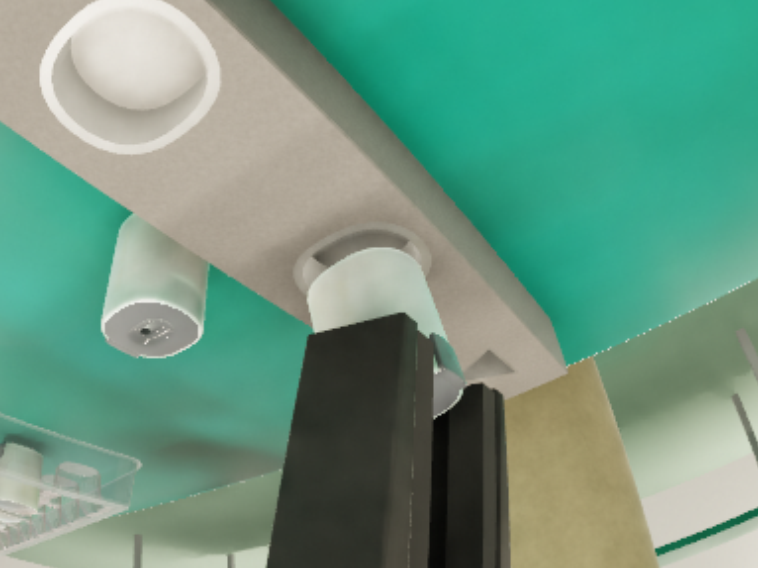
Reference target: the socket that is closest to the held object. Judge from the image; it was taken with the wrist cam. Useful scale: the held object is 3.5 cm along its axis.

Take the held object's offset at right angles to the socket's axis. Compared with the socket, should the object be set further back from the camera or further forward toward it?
Further back

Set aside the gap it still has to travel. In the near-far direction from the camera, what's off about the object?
It's too near the camera.

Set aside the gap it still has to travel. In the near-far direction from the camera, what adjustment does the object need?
Move it farther from the camera.

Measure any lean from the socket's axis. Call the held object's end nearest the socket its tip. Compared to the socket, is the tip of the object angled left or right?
Left.

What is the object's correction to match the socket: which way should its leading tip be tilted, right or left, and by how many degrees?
Right, 6 degrees

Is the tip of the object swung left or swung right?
It's swung left.

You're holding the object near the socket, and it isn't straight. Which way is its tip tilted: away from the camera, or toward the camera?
away

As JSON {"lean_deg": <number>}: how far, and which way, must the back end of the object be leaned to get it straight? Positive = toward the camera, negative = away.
{"lean_deg": -3}

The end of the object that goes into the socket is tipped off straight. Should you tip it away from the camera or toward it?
toward
